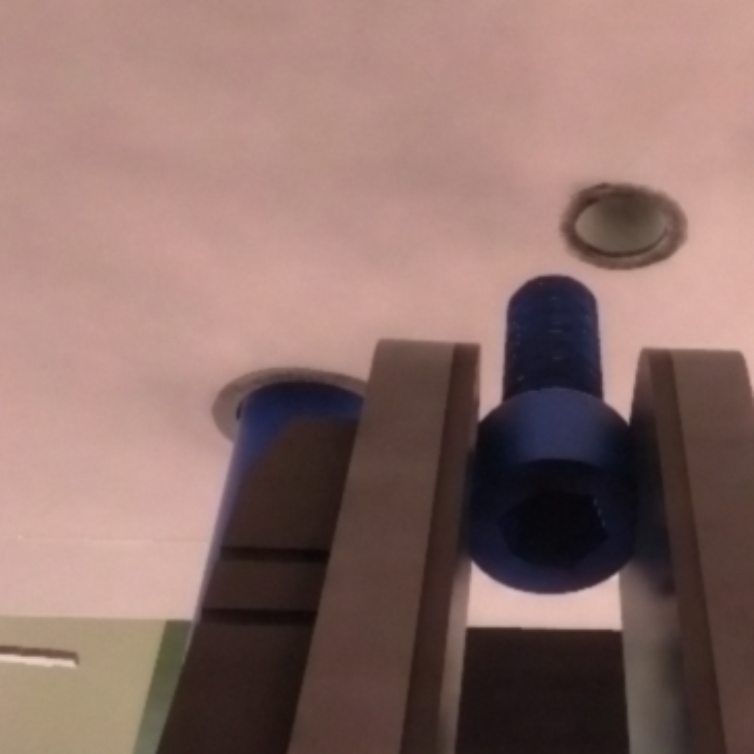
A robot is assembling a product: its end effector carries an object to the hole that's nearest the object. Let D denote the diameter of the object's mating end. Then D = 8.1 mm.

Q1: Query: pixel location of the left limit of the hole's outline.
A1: [575, 228]

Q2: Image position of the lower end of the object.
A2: [552, 310]

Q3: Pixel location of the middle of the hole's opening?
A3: [621, 228]

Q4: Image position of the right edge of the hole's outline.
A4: [667, 228]

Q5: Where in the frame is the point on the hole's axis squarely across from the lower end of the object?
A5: [623, 311]

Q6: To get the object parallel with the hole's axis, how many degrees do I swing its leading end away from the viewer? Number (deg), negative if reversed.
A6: -20.1

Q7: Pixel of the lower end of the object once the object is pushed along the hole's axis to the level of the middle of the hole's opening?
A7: [554, 226]

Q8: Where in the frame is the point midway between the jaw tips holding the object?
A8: [555, 508]

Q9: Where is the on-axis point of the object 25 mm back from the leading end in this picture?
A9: [553, 500]

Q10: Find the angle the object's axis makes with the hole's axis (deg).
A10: 20.1 degrees
